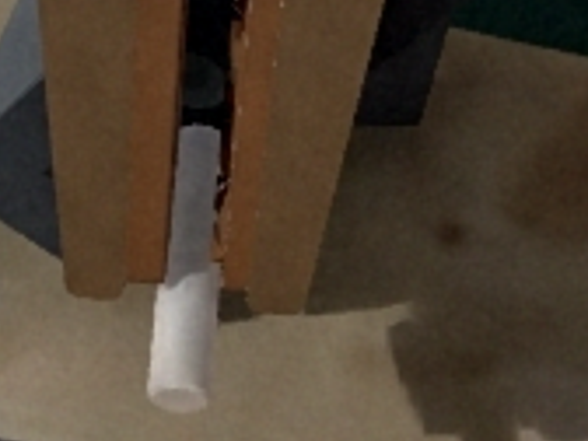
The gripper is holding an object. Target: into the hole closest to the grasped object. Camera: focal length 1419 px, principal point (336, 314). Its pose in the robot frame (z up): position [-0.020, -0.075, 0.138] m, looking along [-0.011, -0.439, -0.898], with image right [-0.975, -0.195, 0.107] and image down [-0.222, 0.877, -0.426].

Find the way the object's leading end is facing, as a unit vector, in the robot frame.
[0.17, -0.98, -0.05]
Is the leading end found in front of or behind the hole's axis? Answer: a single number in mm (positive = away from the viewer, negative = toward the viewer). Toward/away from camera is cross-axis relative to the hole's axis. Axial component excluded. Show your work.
Leading end at (199, 139), hole at (191, 80)
Gap along the axis ≈ 3.1 mm
Pushed straight in, it lands at (208, 114)
Its miss has a component of 25.9 px away from the viewer
Scale that way ≈ 8.68 px/mm
Offset = 25.9 / 8.68 = 3.0 mm
Final answer: 3.0
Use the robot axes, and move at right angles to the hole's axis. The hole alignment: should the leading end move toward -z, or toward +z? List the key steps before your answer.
Move to the right ≈ -2.1 mm, along [-0.99, 0.03, -0.16]
Move away from the viewer ≈ -3.0 mm, along [0.16, 0.21, -0.96]
z: -2.1 × -0.16 + -3.0 × -0.96 = 3.2 mm
Final answer: +z
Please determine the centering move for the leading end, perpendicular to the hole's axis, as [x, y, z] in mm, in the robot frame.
[1.6, -0.7, 3.2]
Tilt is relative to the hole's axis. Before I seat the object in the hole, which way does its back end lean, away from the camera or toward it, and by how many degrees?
Away from the camera, by 7 degrees.
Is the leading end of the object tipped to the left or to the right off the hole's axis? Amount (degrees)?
11° left
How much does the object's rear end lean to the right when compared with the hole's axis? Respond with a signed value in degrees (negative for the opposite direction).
11
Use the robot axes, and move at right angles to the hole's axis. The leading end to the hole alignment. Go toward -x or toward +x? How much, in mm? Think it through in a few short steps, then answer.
Move to the right ≈ -2.1 mm, along [-0.99, 0.03, -0.16]
Move away from the viewer ≈ -3.0 mm, along [0.16, 0.21, -0.96]
x: -2.1 × -0.99 + -3.0 × 0.16 = 1.6 mm
Final answer: 1.6 mm +x
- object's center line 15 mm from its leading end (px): (187, 299)
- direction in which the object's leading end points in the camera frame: [0.02, -0.88, 0.48]
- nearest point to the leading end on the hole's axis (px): (182, 106)
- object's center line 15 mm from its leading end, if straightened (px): (154, 277)
